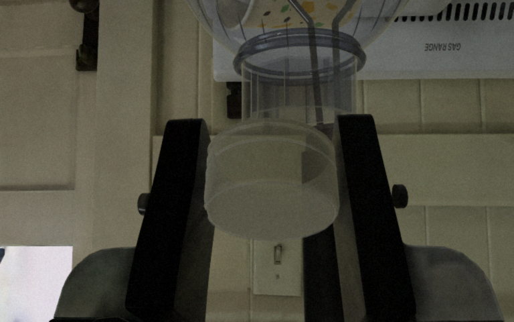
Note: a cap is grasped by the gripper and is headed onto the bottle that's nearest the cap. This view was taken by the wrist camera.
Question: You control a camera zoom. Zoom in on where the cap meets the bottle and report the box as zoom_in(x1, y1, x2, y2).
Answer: zoom_in(60, 0, 350, 290)
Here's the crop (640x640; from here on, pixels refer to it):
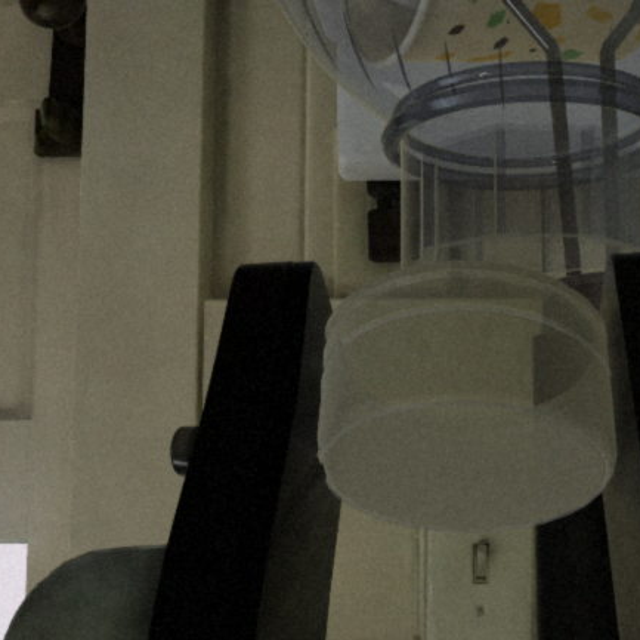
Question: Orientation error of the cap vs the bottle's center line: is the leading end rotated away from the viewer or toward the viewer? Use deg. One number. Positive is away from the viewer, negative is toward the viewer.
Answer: 31
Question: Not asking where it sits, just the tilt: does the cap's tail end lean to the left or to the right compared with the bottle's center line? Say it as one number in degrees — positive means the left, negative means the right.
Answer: -1
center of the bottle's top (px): (526, 256)
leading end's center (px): (465, 354)
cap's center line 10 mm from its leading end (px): (464, 445)
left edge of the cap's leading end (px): (325, 356)
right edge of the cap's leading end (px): (608, 351)
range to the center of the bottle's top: 7.7 cm
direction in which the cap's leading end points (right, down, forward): [0.03, -0.82, 0.57]
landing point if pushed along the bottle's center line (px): (464, 257)
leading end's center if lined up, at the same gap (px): (527, 353)
